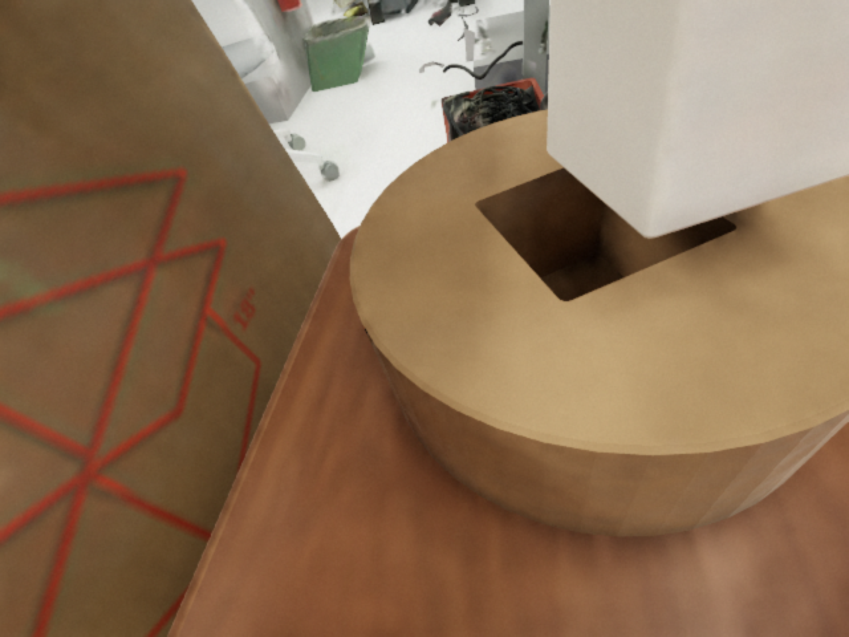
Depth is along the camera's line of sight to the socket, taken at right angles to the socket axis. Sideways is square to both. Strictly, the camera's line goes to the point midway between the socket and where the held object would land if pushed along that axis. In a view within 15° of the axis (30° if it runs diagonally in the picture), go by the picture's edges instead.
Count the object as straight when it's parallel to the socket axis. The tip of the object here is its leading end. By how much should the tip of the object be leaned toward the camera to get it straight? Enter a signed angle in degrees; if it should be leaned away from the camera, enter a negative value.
-3°
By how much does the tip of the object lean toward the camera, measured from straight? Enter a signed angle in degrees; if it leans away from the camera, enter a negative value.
3°
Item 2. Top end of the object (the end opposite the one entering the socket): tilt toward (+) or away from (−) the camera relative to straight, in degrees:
-3°
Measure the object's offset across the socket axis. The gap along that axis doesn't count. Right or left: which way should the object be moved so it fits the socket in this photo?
left
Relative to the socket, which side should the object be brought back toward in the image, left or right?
Left
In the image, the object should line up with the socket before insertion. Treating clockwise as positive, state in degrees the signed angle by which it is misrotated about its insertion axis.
+8°
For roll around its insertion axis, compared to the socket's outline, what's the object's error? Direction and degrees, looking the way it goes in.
Clockwise 8°
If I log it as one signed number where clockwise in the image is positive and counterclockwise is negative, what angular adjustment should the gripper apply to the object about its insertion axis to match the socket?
-8°
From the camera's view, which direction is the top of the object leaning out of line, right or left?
Left
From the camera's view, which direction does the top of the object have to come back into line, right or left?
Right
